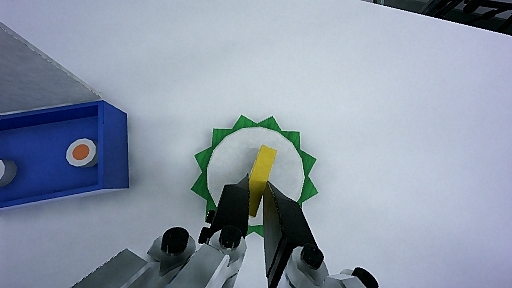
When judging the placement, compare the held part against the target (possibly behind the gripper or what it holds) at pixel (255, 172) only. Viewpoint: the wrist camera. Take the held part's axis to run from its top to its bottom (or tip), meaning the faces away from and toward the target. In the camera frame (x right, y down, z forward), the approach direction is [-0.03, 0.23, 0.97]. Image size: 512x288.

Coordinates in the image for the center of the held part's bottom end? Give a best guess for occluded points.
(256, 181)
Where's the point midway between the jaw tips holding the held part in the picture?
(255, 178)
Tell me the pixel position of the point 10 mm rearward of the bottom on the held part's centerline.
(259, 177)
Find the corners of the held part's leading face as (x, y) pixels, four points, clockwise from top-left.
(259, 149), (273, 155), (252, 218), (235, 211)
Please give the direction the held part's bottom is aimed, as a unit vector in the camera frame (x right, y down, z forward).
[-0.18, 0.40, 0.90]
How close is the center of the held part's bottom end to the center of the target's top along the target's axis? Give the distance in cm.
Can't tell exactly from nearly end-on: about 0.6 to 2.1 cm. A look from the side would settle it.
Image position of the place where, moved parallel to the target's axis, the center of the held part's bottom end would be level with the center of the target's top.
(255, 181)
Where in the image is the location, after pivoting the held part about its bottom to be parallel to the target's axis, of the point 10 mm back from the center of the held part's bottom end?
(256, 180)
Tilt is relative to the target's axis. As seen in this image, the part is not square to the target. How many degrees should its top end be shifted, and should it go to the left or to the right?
9 degrees, to the left
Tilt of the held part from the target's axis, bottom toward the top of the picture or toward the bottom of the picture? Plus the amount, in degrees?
11 degrees down
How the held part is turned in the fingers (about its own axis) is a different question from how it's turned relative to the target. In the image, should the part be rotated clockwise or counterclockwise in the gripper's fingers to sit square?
counterclockwise
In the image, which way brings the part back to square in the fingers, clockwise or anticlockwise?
anticlockwise
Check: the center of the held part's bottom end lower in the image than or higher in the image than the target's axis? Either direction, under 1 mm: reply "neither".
Lower
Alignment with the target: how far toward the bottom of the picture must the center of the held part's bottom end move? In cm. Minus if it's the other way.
-0.7
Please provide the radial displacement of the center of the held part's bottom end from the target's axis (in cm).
0.7
